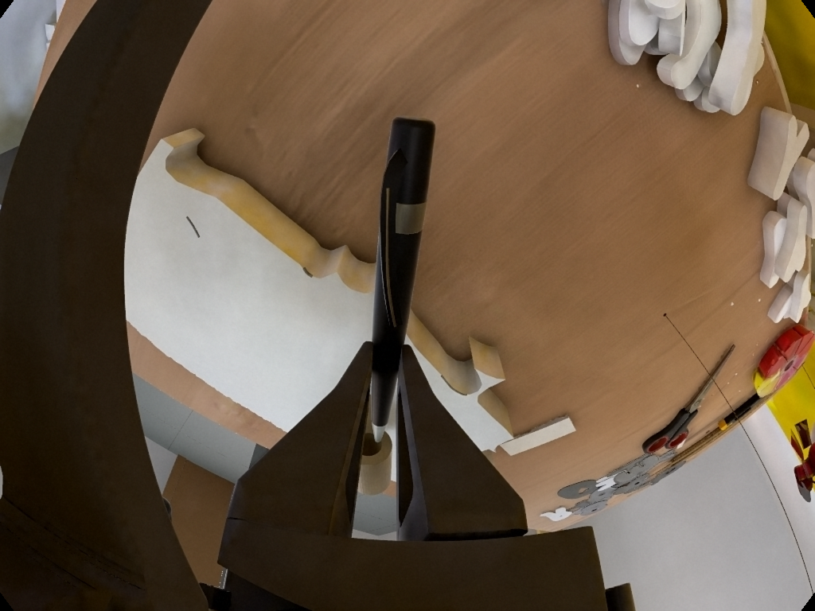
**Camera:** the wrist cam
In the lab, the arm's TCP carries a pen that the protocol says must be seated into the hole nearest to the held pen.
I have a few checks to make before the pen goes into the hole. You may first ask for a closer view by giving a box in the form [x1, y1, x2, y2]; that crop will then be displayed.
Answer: [330, 400, 430, 500]
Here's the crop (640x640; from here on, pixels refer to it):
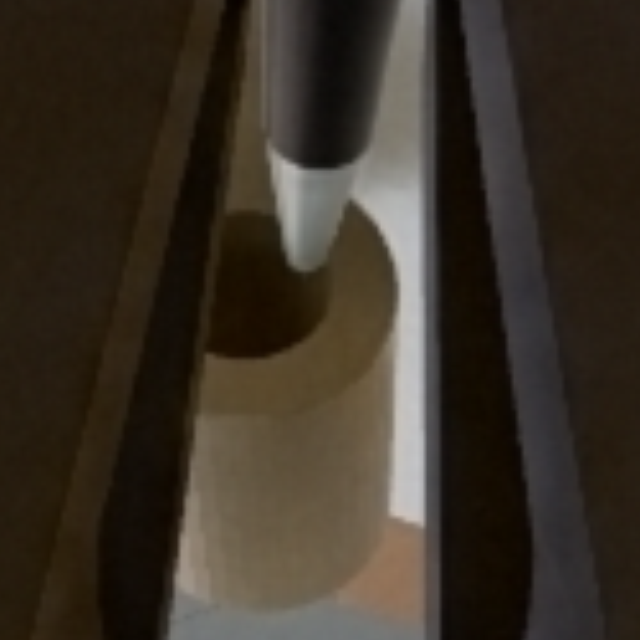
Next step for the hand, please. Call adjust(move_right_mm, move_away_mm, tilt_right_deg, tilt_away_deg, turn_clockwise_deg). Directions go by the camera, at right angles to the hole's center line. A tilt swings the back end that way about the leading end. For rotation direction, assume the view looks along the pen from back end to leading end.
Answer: adjust(-4.9, -1.7, -3, 1, 0)
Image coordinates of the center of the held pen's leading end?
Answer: (305, 261)
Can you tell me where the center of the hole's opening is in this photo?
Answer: (244, 284)
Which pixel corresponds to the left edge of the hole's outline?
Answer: (155, 286)
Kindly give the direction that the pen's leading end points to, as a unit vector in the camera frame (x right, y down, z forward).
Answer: [-0.11, 0.79, 0.60]
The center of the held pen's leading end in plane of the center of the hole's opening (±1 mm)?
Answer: yes
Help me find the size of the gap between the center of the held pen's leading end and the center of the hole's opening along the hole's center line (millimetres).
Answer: 0.4 mm
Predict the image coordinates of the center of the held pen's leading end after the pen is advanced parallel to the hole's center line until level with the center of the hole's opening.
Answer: (305, 263)
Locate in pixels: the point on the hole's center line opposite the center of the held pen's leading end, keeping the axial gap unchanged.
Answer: (244, 281)
